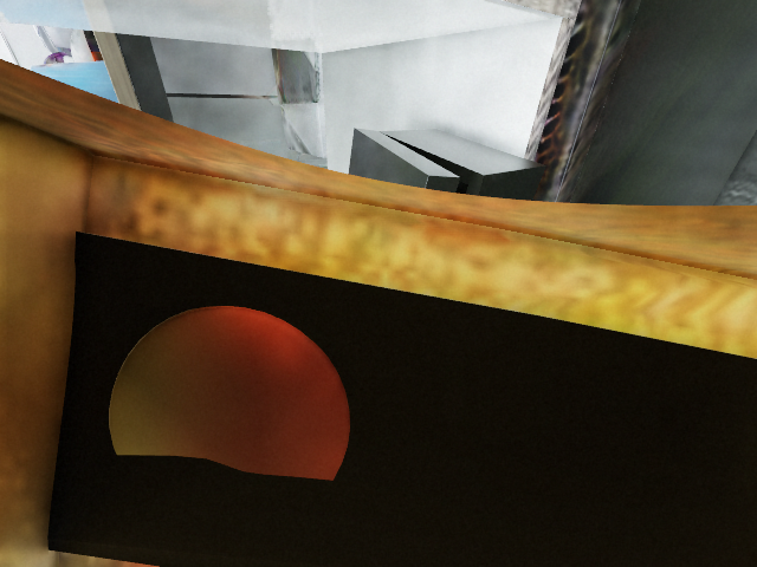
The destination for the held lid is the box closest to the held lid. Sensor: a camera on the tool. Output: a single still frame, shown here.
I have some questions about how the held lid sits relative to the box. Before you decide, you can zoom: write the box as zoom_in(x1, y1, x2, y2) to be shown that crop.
zoom_in(260, 100, 570, 410)
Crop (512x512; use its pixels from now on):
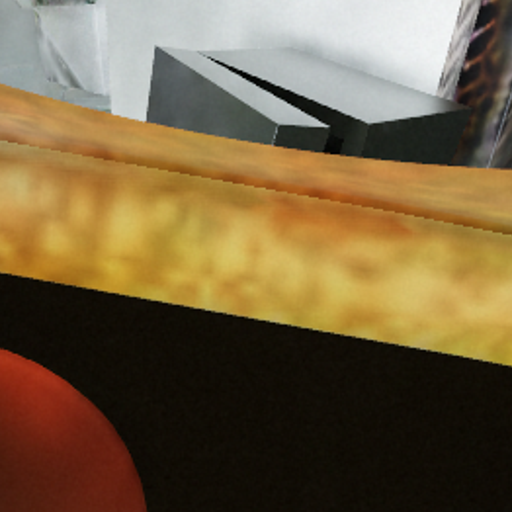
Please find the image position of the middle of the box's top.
(247, 202)
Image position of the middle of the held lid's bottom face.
(221, 206)
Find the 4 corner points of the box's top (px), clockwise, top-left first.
(194, 49), (371, 123), (301, 357), (178, 247)
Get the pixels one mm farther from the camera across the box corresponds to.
1.4
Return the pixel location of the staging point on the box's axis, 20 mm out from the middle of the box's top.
(209, 211)
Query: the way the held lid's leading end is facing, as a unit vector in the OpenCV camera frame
[0.89, -0.11, 0.44]
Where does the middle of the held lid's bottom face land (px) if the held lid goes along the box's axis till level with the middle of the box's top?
(245, 200)
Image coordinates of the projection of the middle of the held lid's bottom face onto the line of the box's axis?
(223, 208)
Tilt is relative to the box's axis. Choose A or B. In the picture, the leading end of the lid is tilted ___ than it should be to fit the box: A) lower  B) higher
A
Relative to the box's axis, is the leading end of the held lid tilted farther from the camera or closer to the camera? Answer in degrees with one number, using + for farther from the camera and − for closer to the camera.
-4.7
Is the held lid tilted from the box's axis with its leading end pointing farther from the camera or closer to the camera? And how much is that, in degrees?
Closer, 4.7°
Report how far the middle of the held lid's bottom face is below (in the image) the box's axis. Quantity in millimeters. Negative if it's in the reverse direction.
-1.1
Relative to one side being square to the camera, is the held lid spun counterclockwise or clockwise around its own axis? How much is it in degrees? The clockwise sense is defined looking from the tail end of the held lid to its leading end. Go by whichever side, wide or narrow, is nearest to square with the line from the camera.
Clockwise, 26.7°
